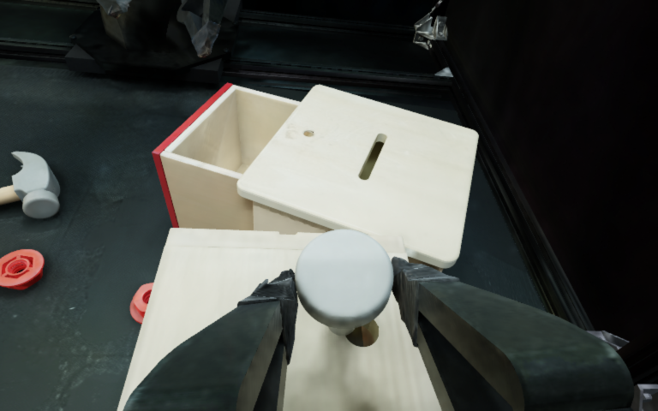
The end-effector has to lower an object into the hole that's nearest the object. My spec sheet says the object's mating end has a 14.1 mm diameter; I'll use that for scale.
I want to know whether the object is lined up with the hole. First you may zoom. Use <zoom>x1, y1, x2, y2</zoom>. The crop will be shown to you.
<zoom>270, 210, 400, 340</zoom>
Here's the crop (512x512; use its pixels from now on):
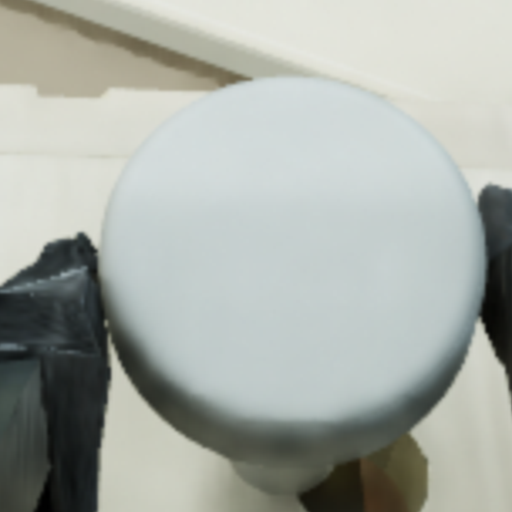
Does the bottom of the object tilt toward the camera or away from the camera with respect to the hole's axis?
Away
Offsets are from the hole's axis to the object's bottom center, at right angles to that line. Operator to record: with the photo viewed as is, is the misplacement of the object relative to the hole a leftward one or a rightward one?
Leftward
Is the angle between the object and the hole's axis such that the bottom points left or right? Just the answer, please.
Right
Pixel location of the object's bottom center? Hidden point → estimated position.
[282, 436]
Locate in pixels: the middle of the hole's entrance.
[359, 471]
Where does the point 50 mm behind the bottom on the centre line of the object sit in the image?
[291, 264]
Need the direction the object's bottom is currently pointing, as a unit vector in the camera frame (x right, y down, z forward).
[0.01, 0.54, 0.84]
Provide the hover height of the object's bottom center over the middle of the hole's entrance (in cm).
0.3 cm
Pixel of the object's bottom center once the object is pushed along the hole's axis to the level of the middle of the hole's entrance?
[278, 449]
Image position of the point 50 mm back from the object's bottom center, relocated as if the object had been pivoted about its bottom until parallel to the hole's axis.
[356, 175]
